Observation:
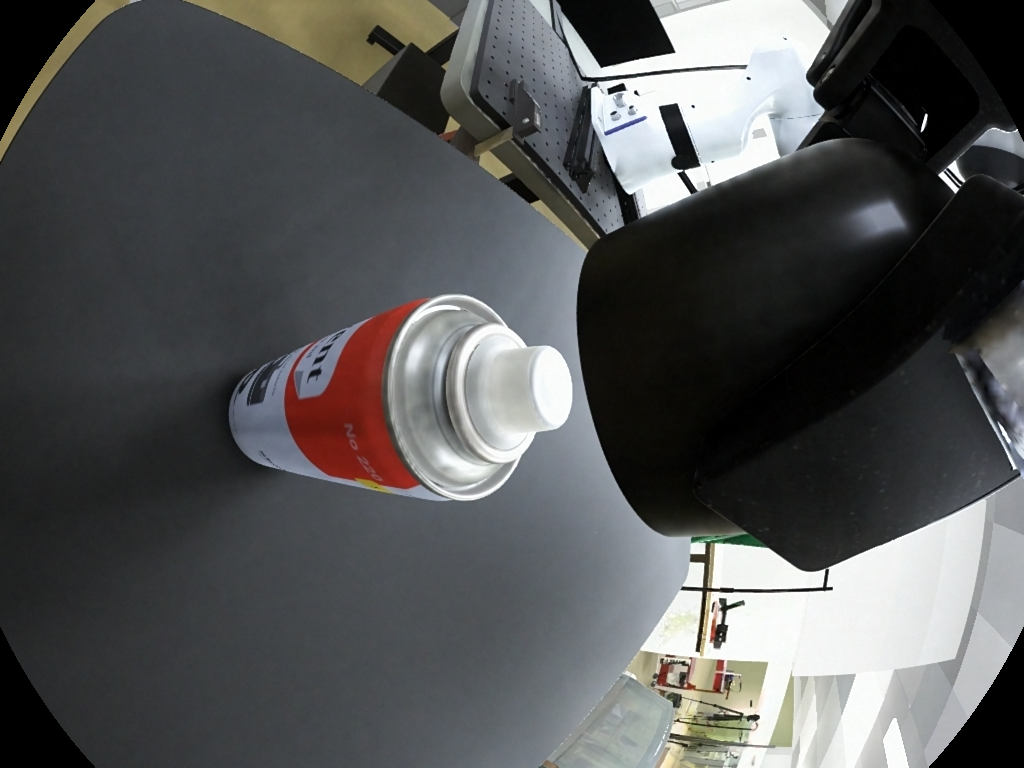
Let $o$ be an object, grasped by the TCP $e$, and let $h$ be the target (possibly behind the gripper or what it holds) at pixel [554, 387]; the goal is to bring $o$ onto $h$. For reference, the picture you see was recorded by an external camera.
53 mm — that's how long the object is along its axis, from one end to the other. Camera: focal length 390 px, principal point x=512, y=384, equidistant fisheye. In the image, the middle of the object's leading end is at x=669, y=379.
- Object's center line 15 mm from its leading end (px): x=753, y=357
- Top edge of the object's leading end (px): x=631, y=239
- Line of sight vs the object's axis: 68°
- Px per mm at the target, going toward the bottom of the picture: 4.8
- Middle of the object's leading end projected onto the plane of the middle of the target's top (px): x=543, y=392

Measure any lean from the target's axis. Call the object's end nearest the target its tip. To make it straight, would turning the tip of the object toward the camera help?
Yes

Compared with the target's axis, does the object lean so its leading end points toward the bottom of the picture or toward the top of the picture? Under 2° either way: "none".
Down

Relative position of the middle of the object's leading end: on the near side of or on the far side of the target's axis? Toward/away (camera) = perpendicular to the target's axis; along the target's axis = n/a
Near side

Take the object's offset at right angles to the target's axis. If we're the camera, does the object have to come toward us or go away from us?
away from us

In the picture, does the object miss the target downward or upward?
It misses downward in the picture.

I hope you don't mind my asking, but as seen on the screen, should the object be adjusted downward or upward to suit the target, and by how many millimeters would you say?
Upward, 0.8 mm
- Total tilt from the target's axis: 12°
